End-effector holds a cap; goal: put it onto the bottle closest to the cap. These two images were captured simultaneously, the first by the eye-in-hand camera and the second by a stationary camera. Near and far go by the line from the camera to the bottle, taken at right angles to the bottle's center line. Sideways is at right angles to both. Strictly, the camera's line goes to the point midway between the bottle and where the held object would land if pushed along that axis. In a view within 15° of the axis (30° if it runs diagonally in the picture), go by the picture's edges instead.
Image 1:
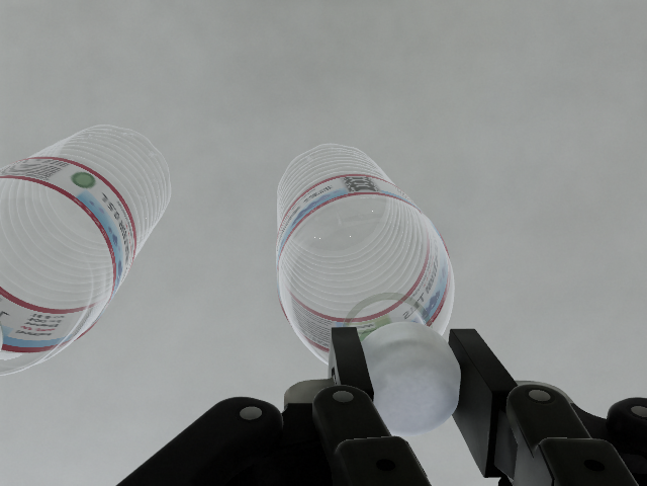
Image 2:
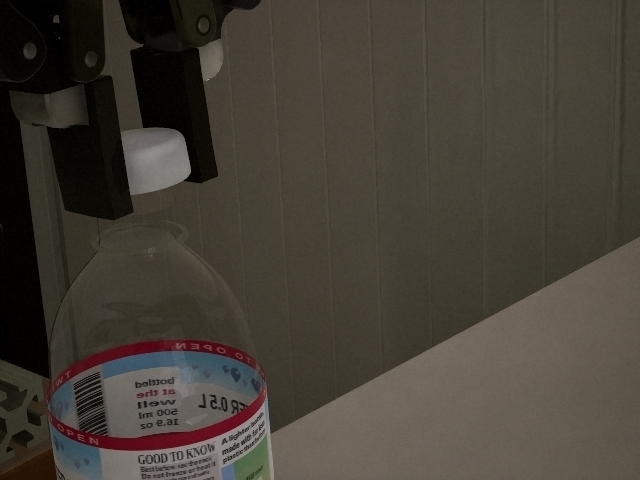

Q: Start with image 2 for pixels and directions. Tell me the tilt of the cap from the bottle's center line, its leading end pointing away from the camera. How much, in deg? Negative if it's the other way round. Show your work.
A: Leading end at [140, 180]
10 mm back along its center line: [134, 145]
If it were straight, that would be at [137, 145]
The difference has a component of 0.4 px further from the camera
At about 1.01 px/mm, that's 0.4 / 1.01 = 0.4 mm
Its back end leans asin(0.4 / 10) = 2° that way, so its leading end points nearer to the camera
So: -2

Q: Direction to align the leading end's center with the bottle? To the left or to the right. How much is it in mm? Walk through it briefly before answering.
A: Leading end at [140, 180], bottle at [135, 202]
Gap along the axis ≈ 6.5 mm
Pushed straight on, it lands at [142, 202]
Its miss has a component of 7.0 px to the right
Scale that way ≈ 3.6 px/mm
Offset = 7.0 / 3.6 = 1.9 mm
So: left, 1.9 mm

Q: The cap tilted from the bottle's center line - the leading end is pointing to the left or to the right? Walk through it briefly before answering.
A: Leading end at [140, 180]
10 mm back along its center line: [134, 145]
If it were straight, that would be at [137, 145]
The difference has a component of 2.7 px to the left
At about 3.65 px/mm, that's 2.7 / 3.65 = 0.7 mm
Its back end leans asin(0.7 / 10) = 4° that way, so its leading end points to the right
So: right
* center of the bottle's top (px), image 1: [393, 353]
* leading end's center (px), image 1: [402, 370]
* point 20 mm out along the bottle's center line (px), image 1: [409, 392]
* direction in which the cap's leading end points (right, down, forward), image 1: [-0.05, -0.24, 0.97]
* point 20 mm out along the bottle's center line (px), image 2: [129, 133]
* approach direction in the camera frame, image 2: [0.05, 0.94, 0.35]
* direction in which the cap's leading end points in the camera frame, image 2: [0.13, 0.94, 0.32]
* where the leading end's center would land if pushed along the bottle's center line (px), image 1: [397, 358]

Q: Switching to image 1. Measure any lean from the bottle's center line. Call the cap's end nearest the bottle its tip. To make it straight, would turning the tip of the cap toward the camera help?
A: Yes

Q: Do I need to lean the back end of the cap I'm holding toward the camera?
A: No.
